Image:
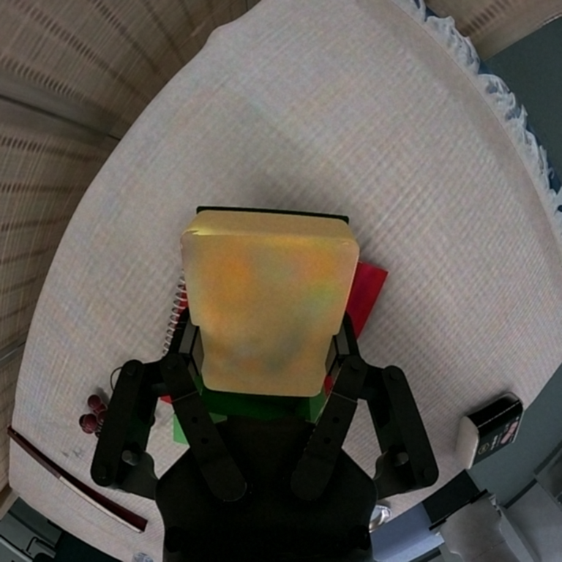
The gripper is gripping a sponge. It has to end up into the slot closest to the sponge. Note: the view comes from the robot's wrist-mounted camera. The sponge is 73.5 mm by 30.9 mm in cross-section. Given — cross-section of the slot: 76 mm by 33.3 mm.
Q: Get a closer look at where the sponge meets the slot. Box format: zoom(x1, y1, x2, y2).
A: zoom(120, 160, 400, 440)
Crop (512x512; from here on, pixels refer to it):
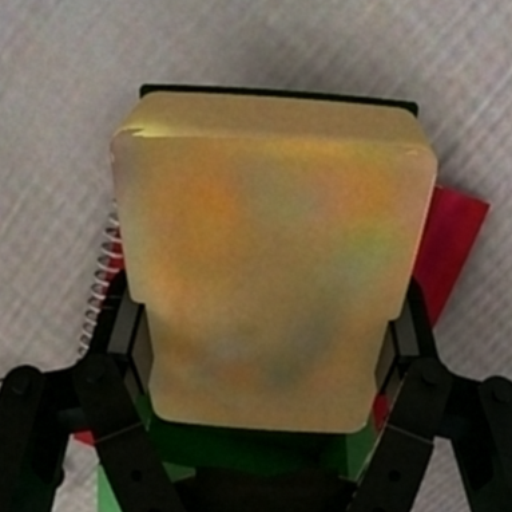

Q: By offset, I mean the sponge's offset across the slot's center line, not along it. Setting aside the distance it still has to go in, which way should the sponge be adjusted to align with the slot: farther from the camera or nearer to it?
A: Nearer

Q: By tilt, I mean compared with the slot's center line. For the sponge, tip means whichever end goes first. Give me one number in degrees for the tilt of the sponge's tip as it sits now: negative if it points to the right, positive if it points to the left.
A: -13°

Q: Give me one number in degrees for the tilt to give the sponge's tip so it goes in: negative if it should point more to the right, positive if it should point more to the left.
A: +13°

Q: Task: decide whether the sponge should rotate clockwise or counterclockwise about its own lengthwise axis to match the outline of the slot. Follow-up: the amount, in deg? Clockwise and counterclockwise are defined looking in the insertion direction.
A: counterclockwise, 1 degree

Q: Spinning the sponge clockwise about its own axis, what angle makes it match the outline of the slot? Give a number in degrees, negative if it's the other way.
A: -1

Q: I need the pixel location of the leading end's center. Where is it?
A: [261, 396]

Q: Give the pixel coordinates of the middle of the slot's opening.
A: [251, 439]

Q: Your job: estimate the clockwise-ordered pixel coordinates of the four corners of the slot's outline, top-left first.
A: [157, 381], [344, 420], [349, 492], [140, 456]

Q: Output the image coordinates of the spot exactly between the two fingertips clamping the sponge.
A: [266, 275]

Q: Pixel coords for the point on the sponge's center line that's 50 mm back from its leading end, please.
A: [266, 296]

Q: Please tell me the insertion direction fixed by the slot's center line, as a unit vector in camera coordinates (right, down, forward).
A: [-0.31, 0.79, 0.53]

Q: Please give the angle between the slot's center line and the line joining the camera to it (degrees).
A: 33 degrees

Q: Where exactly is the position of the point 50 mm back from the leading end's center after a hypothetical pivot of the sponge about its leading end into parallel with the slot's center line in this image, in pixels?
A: [306, 302]

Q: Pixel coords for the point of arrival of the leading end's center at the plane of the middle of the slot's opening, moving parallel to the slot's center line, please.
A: [252, 414]

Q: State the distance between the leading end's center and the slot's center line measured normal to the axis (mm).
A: 11 mm
